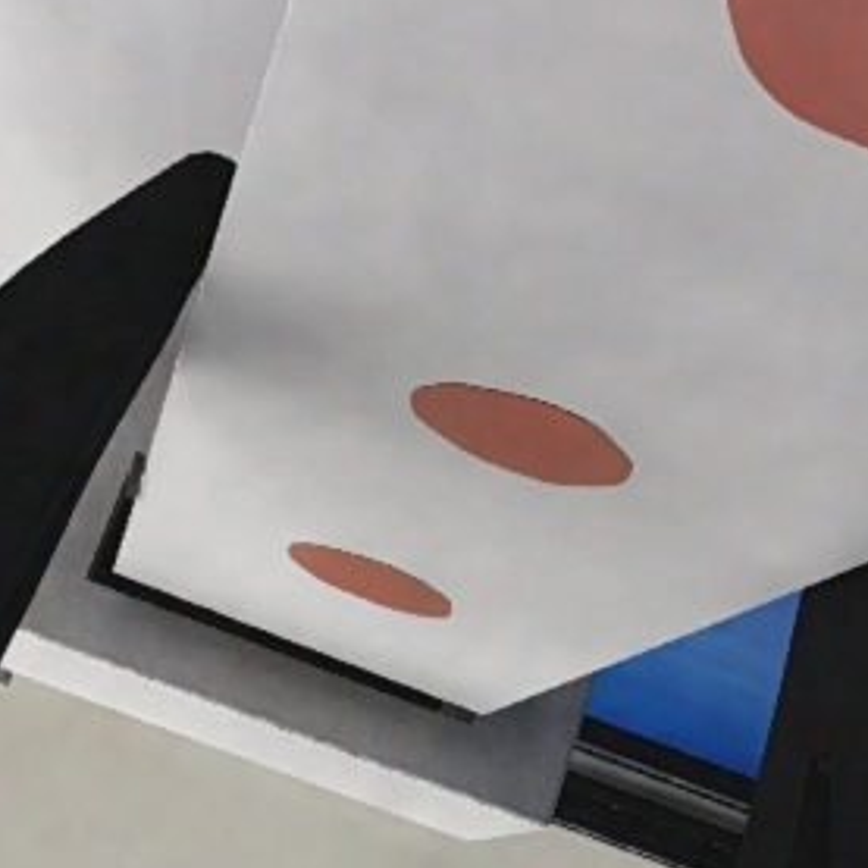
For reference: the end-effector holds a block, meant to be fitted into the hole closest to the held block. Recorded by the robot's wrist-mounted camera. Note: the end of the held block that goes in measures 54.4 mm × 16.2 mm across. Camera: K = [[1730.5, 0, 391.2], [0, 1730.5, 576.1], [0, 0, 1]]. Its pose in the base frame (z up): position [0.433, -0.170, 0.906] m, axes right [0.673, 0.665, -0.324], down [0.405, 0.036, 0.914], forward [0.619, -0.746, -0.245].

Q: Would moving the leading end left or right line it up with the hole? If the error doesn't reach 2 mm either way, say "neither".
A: neither

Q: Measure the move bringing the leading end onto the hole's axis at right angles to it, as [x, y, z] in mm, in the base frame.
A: [-1.4, -0.9, -0.6]

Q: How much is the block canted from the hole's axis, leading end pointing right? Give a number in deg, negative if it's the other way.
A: -0.2

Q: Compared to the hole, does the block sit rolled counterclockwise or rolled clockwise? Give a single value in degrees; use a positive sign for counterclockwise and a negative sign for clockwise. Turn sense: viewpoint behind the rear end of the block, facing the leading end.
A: -0.2

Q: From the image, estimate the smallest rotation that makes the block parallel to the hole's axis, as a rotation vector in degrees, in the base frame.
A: [0, 0, 0]

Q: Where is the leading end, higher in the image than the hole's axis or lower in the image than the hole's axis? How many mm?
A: lower, 1 mm

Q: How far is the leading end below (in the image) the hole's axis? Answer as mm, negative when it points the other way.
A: 1

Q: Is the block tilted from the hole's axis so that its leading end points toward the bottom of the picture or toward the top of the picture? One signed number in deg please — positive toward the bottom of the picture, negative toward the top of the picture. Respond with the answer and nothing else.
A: -0.2

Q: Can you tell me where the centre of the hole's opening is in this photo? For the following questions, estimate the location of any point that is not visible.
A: (304, 589)

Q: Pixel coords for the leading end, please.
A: (320, 590)

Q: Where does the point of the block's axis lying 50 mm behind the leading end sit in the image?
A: (398, 512)

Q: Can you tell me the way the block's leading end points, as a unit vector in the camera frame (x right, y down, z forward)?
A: [-0.21, 0.18, 0.96]

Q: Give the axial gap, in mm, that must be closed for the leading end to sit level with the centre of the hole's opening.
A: Unclear from nearly end-on: probably 0 to 9 mm. A look from the side would help.

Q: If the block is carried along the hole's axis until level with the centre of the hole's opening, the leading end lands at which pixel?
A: (314, 597)

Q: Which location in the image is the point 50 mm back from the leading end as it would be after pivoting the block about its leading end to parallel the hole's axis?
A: (397, 510)
